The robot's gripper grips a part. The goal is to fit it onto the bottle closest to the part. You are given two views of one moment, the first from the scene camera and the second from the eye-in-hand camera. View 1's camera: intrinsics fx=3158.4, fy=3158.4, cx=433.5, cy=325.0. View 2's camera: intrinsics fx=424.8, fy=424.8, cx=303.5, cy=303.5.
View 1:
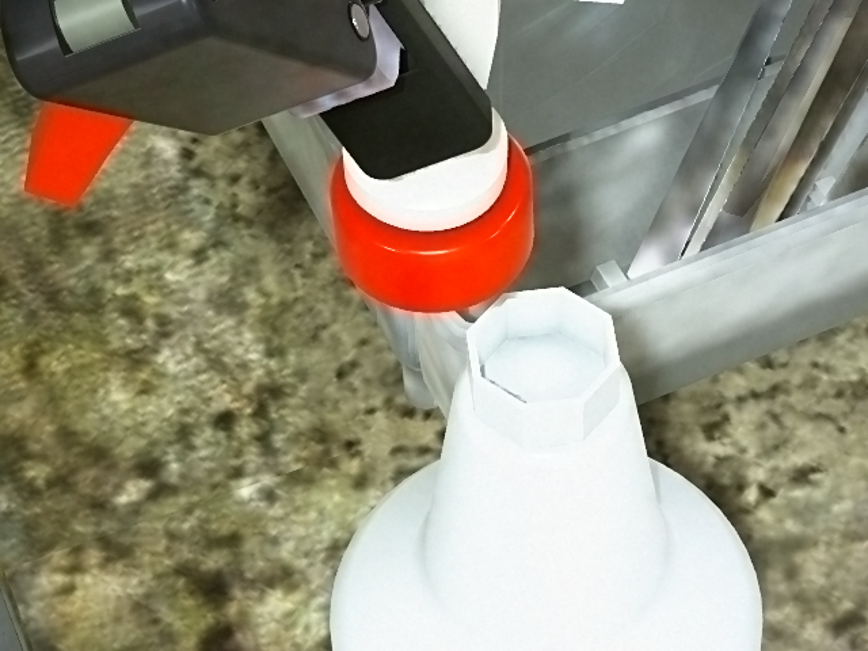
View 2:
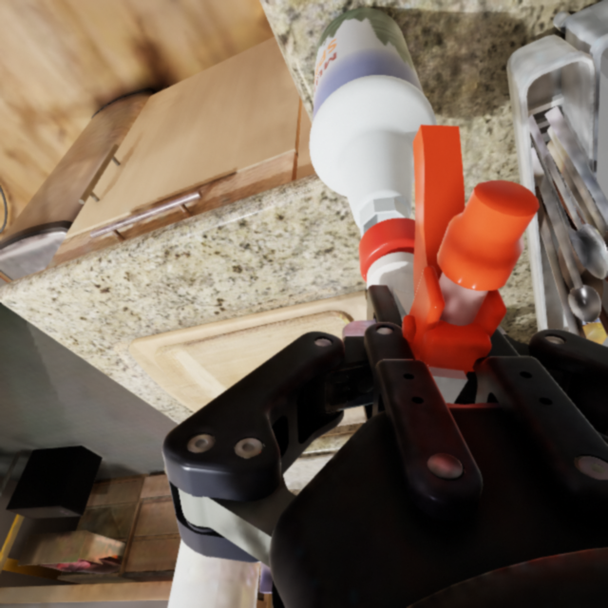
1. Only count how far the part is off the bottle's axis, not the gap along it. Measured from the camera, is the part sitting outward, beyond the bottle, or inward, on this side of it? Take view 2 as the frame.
Inward

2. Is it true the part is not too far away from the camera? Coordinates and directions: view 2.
Yes

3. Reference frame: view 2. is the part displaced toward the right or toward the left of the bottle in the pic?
toward the right
